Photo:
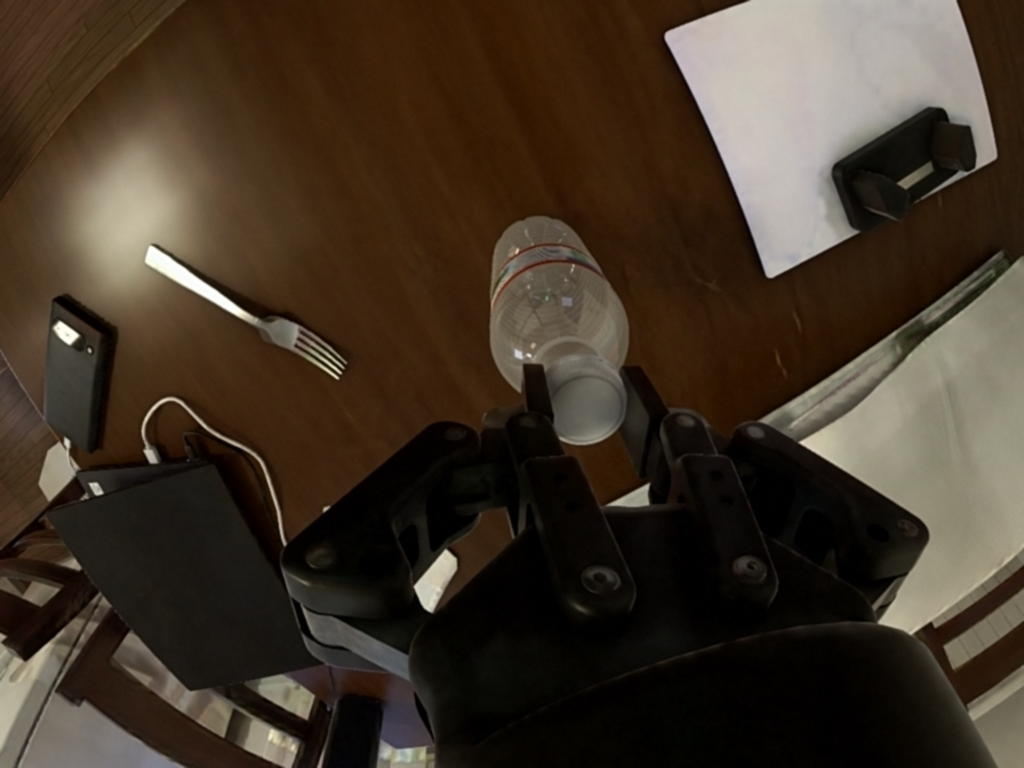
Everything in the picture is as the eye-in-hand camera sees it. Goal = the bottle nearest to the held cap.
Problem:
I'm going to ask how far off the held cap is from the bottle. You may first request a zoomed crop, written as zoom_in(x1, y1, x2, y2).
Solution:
zoom_in(510, 290, 690, 470)
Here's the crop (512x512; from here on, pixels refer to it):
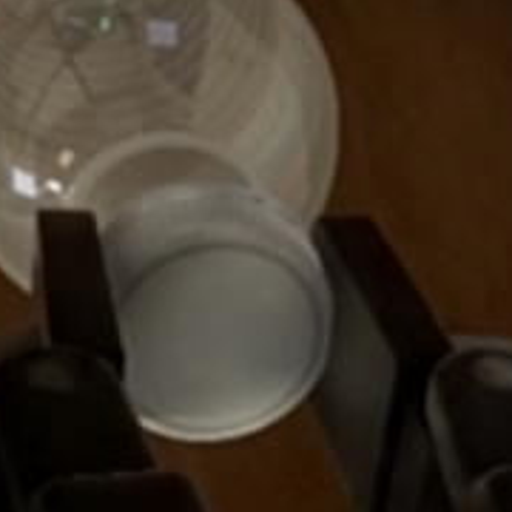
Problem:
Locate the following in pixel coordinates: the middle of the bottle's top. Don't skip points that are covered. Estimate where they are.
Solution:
(178, 269)
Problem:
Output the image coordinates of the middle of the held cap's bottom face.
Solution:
(200, 292)
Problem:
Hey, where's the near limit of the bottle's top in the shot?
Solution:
(155, 186)
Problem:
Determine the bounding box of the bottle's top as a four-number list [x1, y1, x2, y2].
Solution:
[83, 183, 271, 351]
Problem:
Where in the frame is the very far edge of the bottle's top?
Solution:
(199, 348)
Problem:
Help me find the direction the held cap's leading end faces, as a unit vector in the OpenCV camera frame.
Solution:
[-0.03, -0.45, 0.89]
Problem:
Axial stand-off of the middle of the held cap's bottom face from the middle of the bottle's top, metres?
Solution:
0.0166 m
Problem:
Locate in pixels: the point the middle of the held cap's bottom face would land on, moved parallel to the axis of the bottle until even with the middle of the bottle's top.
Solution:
(182, 229)
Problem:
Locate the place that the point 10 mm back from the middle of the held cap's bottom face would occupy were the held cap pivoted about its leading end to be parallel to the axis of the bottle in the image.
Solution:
(212, 335)
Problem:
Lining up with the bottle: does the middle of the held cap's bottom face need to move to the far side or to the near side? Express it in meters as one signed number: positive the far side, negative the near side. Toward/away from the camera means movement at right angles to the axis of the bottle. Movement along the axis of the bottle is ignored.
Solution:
0.0055
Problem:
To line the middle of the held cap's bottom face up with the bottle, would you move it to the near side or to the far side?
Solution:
far side
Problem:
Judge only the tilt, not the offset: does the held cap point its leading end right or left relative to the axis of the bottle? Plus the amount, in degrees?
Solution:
1° left
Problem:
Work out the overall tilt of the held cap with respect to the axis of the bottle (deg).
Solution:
1
